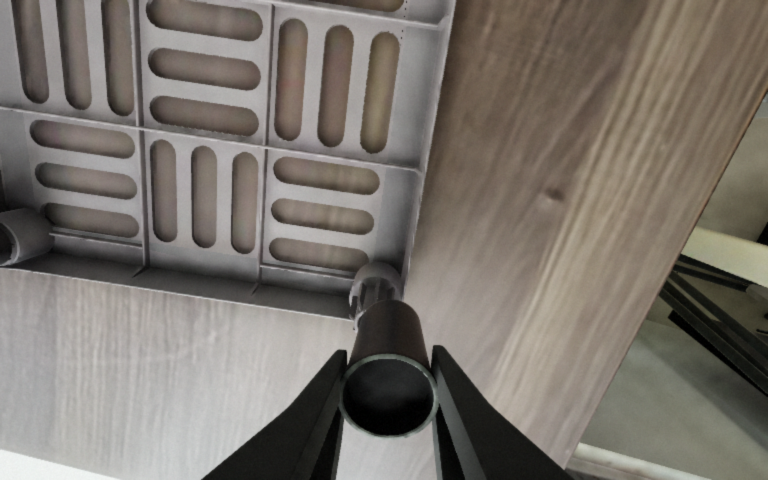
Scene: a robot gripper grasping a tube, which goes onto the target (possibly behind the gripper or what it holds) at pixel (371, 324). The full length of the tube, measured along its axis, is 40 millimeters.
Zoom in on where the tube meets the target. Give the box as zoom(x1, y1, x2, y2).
zoom(300, 260, 490, 450)
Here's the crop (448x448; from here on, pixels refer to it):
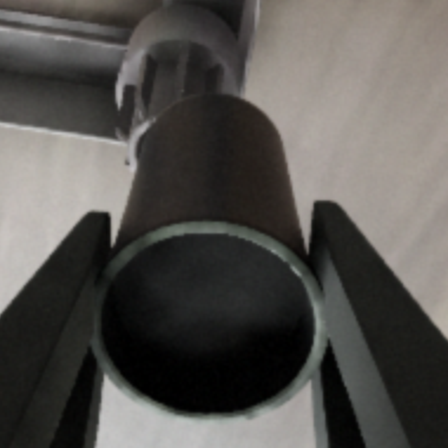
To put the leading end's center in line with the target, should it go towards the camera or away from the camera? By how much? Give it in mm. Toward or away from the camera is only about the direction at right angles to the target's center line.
Away, 3 mm
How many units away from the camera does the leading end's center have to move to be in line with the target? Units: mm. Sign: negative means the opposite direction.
3
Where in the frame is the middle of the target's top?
(168, 152)
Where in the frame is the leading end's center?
(213, 153)
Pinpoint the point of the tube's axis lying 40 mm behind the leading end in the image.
(207, 328)
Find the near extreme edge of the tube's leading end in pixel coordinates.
(220, 88)
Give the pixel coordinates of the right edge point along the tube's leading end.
(283, 160)
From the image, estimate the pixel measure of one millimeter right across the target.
6.0
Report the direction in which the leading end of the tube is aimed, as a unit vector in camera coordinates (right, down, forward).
[0.03, -0.27, 0.96]
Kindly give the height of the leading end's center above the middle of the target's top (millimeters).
5 mm
